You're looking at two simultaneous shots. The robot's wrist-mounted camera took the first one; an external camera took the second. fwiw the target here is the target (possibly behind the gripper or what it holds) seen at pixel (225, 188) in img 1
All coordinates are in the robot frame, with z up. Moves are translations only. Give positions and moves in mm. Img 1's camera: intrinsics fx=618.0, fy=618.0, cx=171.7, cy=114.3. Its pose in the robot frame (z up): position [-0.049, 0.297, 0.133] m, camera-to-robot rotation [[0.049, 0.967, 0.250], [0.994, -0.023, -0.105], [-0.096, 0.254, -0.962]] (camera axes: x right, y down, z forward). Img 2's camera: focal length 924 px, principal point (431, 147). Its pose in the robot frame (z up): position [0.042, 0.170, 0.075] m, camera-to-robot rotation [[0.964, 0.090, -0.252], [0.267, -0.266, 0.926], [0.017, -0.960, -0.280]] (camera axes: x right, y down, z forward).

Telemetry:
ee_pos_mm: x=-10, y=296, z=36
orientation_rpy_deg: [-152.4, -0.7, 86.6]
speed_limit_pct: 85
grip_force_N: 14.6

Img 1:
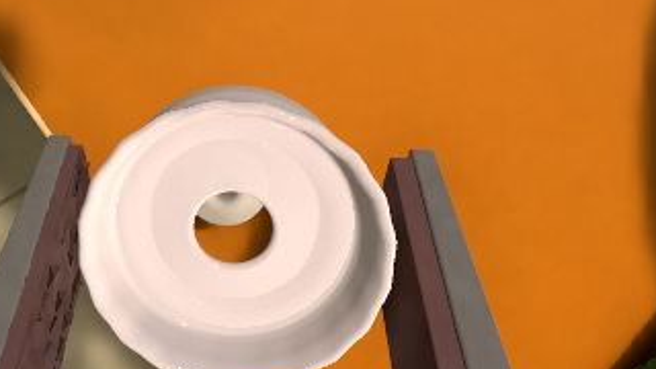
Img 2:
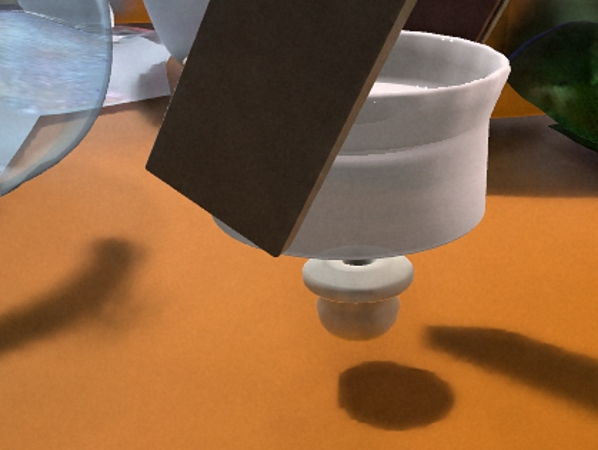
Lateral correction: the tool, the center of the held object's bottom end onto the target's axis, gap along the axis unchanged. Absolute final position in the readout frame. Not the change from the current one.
x=-8, y=294, z=36
